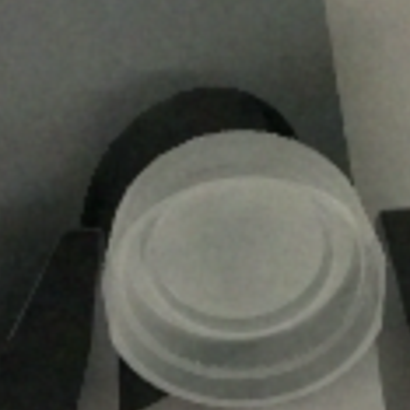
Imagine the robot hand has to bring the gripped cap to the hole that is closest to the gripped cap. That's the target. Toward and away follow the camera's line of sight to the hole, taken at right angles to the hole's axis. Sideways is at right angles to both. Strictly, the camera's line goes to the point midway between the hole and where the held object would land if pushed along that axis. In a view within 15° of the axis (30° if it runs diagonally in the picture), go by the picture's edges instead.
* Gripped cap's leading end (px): [238, 243]
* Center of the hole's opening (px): [201, 213]
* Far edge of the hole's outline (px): [277, 269]
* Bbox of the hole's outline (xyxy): [82, 87, 307, 325]
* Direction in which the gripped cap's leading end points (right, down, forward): [-0.02, -0.56, 0.83]
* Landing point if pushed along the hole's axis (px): [197, 212]
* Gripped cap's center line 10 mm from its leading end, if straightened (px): [285, 278]
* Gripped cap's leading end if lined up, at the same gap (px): [243, 244]
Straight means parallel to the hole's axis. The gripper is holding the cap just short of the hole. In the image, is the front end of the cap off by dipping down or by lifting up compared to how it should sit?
up
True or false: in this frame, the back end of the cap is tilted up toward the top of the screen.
False
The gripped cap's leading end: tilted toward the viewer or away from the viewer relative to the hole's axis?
Away
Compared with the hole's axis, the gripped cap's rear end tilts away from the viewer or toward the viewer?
Toward
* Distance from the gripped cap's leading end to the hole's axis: 1 mm
